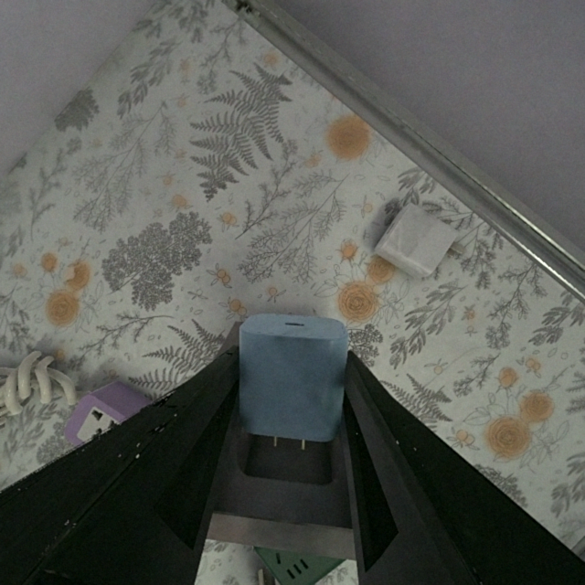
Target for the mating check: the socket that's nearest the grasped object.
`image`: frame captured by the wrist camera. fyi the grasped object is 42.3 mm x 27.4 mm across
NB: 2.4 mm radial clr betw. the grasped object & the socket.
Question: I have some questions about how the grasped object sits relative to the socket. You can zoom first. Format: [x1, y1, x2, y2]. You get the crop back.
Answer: [150, 240, 470, 560]
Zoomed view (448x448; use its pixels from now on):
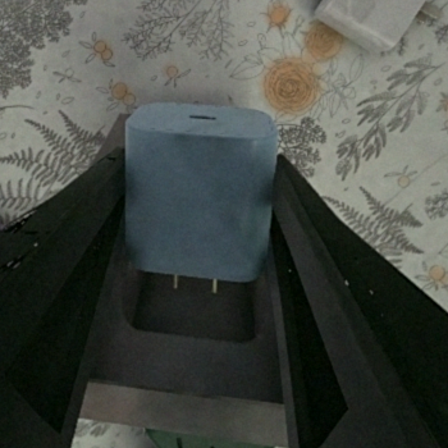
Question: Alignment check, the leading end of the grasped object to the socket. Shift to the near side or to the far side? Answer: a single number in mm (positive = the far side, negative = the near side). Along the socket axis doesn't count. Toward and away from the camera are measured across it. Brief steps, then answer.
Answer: Leading end at (195, 284), socket at (195, 276)
Gap along the axis ≈ 0.9 mm
Pushed straight in, it lands at (195, 285)
Its miss has a component of 9.1 px to the near side
Scale that way ≈ 3.3 px/mm
Offset = 9.1 / 3.3 = 2.8 mm
So: 2.8
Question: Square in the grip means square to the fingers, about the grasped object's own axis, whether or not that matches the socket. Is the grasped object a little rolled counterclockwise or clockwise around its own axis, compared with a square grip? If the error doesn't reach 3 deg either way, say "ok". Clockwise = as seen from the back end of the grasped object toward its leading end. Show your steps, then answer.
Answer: Across its leading end, its midline runs from (173, 281) to (216, 286)
Square in the fingers, that would run from (173, 282) to (216, 286)
So it's rolled about 1° clockwise
So: ok
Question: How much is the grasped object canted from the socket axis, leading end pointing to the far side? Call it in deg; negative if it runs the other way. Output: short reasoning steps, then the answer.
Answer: Leading end at (195, 284)
50 mm back along its center line: (201, 140)
If it were straight, that would be at (198, 175)
The difference has a component of 40.9 px to the far side
At about 2.64 px/mm, that's 40.9 / 2.64 = 15.5 mm
Its back end leans asin(15.5 / 50) = 18° that way, so its leading end points to the near side
So: -18
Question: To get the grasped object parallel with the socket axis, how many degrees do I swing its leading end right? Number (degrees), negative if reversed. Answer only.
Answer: 1
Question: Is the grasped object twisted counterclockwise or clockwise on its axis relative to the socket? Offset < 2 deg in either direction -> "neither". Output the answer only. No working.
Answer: neither
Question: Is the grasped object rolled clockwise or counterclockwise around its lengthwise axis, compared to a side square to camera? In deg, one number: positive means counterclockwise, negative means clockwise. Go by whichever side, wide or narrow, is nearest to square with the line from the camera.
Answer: -4
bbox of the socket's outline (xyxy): [120, 228, 267, 342]
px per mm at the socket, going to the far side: 3.2
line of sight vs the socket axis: 27 deg
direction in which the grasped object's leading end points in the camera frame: [-0.04, 0.98, 0.17]
